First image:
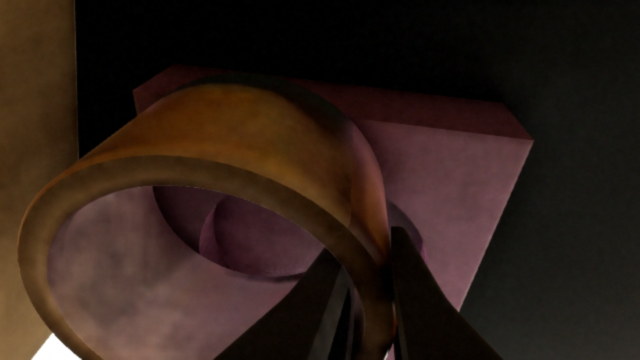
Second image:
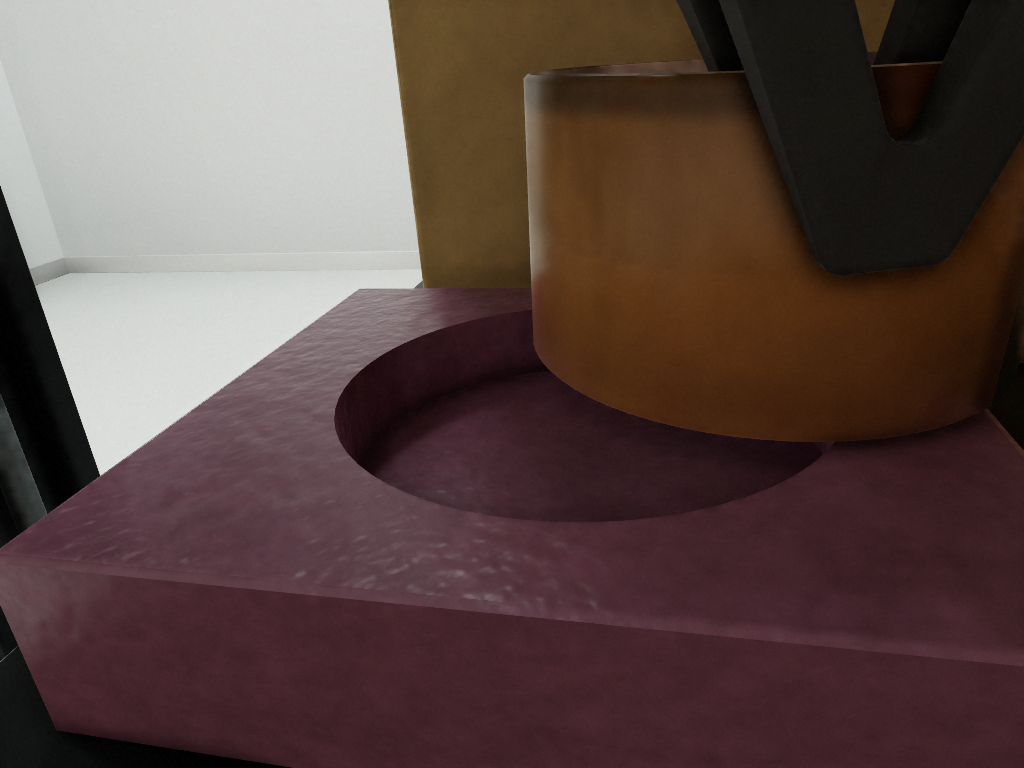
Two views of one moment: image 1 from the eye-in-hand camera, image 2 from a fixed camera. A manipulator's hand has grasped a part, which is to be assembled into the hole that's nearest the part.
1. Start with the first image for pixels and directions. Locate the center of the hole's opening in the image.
[310, 269]
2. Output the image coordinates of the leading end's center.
[256, 199]
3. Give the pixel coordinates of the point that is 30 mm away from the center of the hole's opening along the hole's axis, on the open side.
[298, 341]
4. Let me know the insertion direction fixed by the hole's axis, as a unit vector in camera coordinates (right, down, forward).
[0.10, -0.53, 0.84]
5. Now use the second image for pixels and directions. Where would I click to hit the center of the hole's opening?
[580, 380]
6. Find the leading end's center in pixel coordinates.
[752, 335]
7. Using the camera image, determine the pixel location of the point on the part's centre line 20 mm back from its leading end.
[763, 230]
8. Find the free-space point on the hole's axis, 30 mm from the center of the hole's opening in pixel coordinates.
[575, 207]
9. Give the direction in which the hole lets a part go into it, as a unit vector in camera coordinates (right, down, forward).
[0.07, 0.91, 0.40]
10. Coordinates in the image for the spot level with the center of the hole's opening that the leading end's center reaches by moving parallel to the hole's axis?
[752, 341]
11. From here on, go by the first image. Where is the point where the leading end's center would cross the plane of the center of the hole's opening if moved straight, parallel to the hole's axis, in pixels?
[257, 196]
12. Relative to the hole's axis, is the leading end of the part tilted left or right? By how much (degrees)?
1 degree left
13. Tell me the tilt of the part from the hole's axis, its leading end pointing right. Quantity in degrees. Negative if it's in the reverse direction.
-1
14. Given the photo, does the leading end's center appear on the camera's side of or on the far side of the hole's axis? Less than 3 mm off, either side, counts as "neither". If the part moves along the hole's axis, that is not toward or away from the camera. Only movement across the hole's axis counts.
Camera's side
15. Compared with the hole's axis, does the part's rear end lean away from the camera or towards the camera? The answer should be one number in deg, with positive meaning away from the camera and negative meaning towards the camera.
-1
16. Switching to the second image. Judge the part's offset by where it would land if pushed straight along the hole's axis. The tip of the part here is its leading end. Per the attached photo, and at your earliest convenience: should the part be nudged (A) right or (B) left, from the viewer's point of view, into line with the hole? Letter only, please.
B
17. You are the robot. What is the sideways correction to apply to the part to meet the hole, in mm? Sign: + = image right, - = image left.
-30.4 mm
